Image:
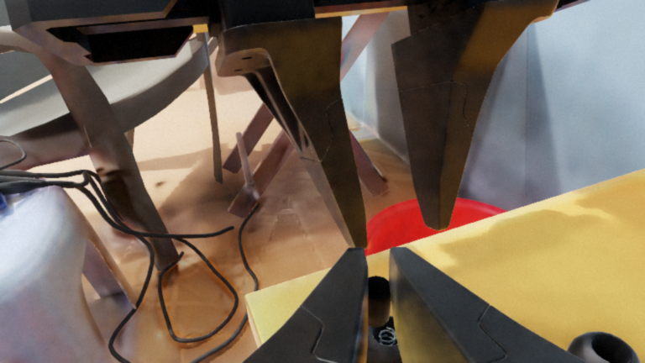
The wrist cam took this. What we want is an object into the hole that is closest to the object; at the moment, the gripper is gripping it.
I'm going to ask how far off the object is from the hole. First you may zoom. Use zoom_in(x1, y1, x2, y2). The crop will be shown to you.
zoom_in(320, 243, 440, 363)
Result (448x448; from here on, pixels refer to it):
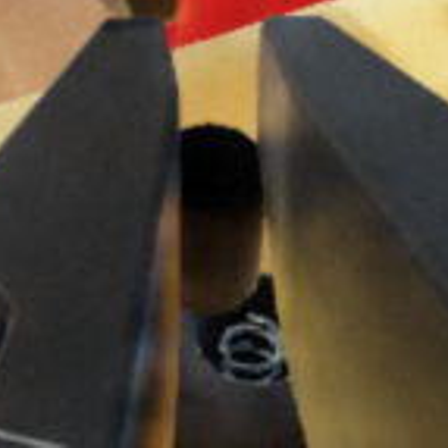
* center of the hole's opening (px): (254,329)
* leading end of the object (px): (205,270)
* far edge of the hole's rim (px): (256,280)
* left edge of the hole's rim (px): (192,322)
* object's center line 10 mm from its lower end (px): (211,188)
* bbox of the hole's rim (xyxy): [193, 280, 315, 381]
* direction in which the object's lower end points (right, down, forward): [0.04, 0.76, 0.65]
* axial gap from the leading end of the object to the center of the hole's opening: 7.9 mm
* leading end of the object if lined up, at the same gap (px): (258,256)
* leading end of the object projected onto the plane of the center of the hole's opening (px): (202,342)
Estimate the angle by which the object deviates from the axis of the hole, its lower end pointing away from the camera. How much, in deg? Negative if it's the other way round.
9
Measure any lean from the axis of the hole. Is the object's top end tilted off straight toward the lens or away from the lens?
Toward the lens, 9 degrees.
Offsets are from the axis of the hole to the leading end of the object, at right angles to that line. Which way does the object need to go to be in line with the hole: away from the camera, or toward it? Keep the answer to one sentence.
It needs to go away from the camera.
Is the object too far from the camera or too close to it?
Too close to the camera, by 1.7 mm.
